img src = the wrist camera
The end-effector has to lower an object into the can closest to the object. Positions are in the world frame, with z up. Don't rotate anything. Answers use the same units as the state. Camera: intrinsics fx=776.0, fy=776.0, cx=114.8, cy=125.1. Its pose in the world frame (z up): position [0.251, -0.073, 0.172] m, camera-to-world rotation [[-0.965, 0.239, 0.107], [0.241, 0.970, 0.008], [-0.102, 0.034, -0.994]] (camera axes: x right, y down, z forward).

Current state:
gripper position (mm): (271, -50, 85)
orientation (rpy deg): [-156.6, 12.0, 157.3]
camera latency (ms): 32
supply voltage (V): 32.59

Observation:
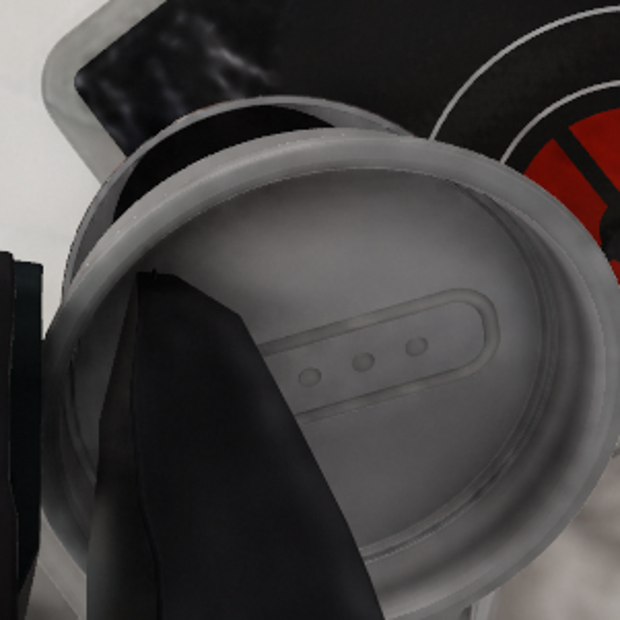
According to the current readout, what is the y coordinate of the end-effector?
-50
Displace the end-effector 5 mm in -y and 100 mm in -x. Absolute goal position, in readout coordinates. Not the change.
(171, -55, 85)
